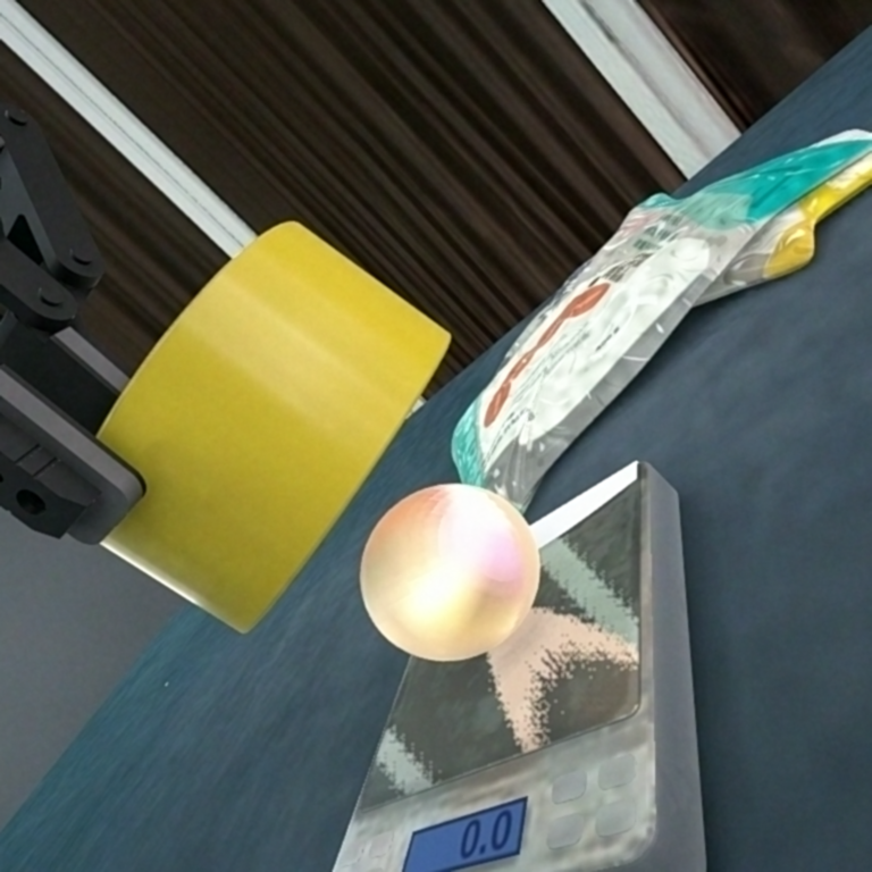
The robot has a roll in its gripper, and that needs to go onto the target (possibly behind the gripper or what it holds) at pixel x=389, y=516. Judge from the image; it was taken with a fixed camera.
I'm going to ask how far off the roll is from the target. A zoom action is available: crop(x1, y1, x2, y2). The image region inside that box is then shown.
crop(90, 170, 600, 680)
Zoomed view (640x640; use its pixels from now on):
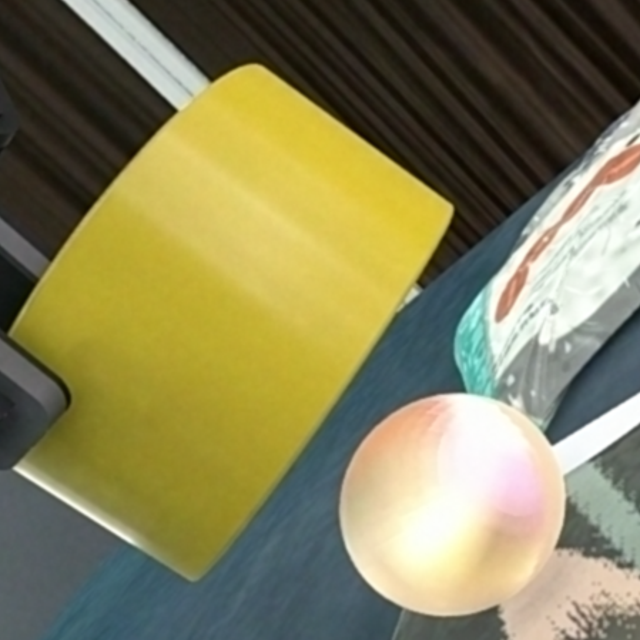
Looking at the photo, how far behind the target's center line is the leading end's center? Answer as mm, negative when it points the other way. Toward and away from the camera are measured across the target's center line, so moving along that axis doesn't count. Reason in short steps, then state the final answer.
Leading end at [325, 386], target at [376, 434]
Gap along the axis ≈ 14.9 mm
Pushed straight on, it lands at [372, 428]
Its miss has a component of 7.2 px away from the viewer
Scale that way ≈ 0.99 px/mm
Offset = 7.2 / 0.99 = 7.3 mm
Answer: 7.3
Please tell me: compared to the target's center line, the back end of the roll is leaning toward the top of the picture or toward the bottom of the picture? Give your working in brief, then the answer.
Leading end at [325, 386]
50 mm back along its center line: [141, 261]
If it were straight, that would be at [158, 236]
The difference has a component of 30.3 px toward the bottom of the picture
At about 4.55 px/mm, that's 30.3 / 4.55 = 6.7 mm
Its back end leans asin(6.7 / 50) = 8° that way, so its leading end points toward the top of the picture
Answer: down
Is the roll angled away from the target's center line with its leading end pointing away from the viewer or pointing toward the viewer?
toward
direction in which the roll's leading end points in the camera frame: [0.81, 0.57, 0.13]
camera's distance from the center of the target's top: 19.6 cm
